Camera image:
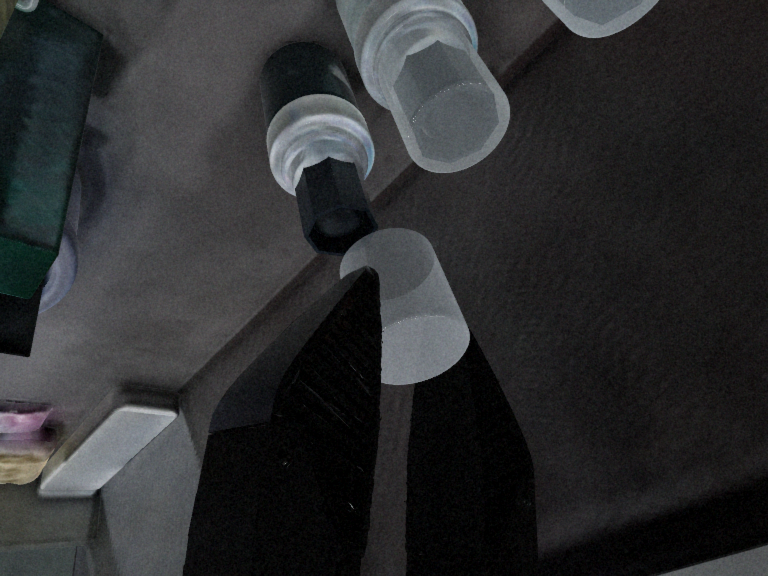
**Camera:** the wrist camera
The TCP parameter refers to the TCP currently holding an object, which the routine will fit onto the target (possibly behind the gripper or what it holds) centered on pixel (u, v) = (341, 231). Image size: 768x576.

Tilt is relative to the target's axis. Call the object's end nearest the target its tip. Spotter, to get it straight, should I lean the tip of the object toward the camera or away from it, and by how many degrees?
Toward the camera, 8°
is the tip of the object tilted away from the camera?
yes
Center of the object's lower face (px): (387, 266)
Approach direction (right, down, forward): [-0.23, -0.79, 0.57]
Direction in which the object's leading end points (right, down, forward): [-0.21, -0.70, 0.68]
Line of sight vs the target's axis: 47°
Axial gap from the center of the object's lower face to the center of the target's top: 19.3 mm
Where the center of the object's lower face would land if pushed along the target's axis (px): (374, 224)
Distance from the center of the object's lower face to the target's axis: 11.6 mm
